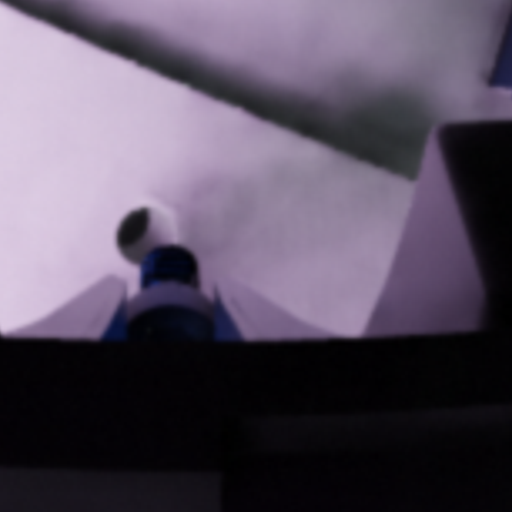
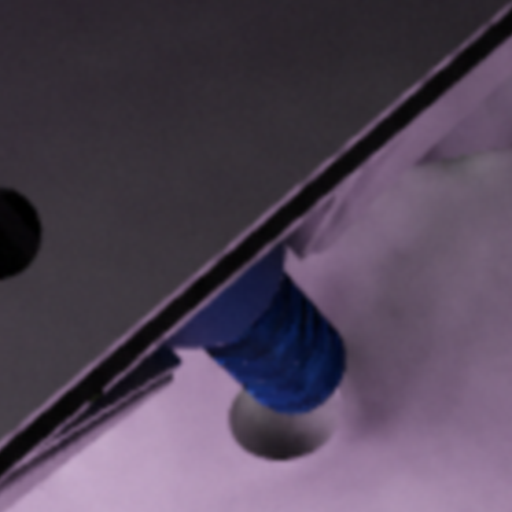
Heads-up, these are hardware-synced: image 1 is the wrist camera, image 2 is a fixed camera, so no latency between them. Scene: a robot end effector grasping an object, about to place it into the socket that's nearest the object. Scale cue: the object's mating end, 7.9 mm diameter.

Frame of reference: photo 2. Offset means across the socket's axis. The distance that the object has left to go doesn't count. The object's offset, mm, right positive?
2 mm

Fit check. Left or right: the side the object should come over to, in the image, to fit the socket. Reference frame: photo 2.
Left

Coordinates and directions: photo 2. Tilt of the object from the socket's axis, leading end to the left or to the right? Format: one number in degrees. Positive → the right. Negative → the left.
13

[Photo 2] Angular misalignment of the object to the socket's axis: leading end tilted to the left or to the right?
Right

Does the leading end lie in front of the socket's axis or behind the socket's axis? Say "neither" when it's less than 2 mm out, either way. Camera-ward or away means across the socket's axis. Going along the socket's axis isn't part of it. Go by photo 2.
In front

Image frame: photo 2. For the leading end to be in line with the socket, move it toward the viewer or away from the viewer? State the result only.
Away

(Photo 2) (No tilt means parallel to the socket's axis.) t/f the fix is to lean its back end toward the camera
false

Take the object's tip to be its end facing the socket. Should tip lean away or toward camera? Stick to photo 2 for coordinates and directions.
toward
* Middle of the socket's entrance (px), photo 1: [146, 236]
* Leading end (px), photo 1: [169, 269]
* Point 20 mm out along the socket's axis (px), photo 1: [189, 267]
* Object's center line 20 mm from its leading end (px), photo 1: [170, 326]
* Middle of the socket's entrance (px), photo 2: [285, 411]
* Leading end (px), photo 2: [295, 364]
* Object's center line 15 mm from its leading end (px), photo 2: [226, 291]
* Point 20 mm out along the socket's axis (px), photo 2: [240, 250]
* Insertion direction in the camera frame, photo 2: [0.21, 0.59, 0.78]
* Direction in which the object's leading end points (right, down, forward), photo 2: [0.38, 0.33, 0.86]
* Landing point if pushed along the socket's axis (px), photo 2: [313, 431]
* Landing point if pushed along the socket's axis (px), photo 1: [151, 256]

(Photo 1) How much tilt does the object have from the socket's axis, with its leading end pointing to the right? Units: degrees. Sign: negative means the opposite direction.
17
